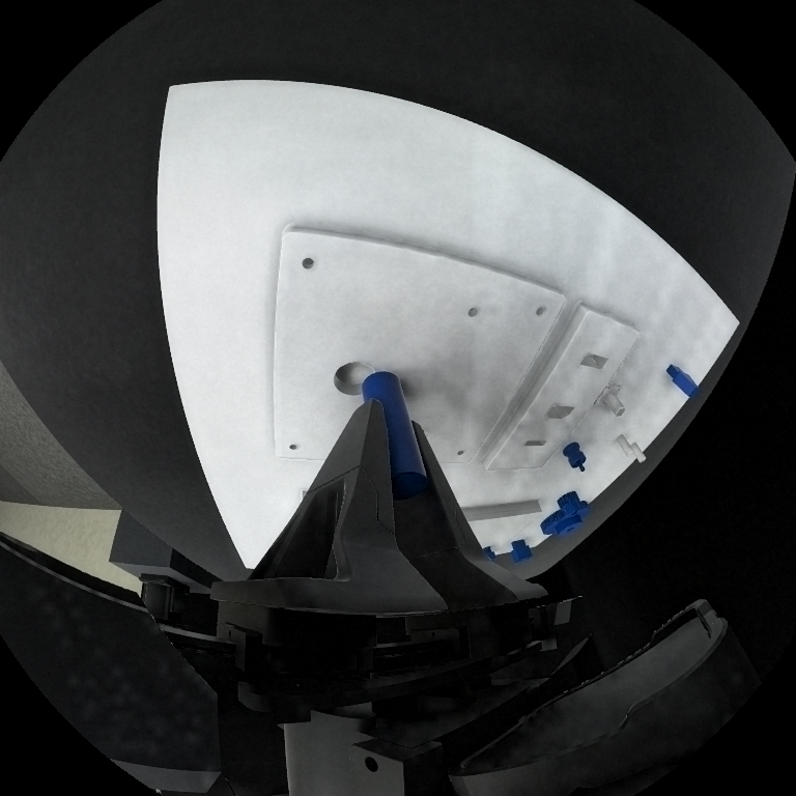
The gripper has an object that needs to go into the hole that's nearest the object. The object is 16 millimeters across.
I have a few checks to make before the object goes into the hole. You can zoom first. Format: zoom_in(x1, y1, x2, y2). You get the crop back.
zoom_in(260, 320, 440, 500)
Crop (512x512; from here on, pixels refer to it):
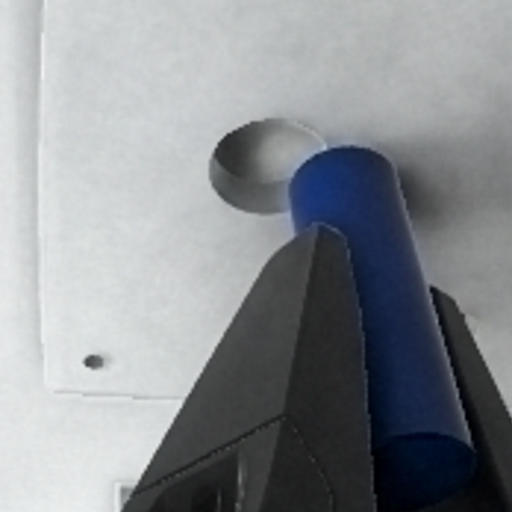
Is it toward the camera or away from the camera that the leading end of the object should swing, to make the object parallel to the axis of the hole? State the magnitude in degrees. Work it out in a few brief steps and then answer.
Leading end at (343, 188)
30 mm back along its center line: (376, 346)
If it were straight, that would be at (374, 349)
The difference has a component of 2.8 px toward the camera
At about 5.12 px/mm, that's 2.8 / 5.12 = 0.5 mm
Its back end leans asin(0.5 / 30) = 1° that way, so its leading end points away from the camera
Answer: toward, 1°
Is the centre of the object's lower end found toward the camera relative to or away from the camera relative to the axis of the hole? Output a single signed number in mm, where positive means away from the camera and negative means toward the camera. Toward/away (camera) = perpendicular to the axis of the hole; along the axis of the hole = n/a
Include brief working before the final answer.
Leading end at (343, 188), hole at (270, 169)
Gap along the axis ≈ 0.4 mm
Pushed straight in, it lands at (342, 186)
Its miss has a component of 27.3 px away from the camera
Scale that way ≈ 5.34 px/mm
Offset = 27.3 / 5.34 = 5.1 mm
Answer: 5.1
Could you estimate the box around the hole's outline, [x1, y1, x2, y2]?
[210, 120, 330, 215]
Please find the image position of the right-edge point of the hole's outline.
(331, 160)
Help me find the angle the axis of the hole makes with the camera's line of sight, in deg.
40°
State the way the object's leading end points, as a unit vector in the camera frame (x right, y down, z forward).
[-0.17, -0.66, 0.73]
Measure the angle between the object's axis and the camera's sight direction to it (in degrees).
40°
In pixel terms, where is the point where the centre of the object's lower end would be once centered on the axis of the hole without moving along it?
(270, 171)
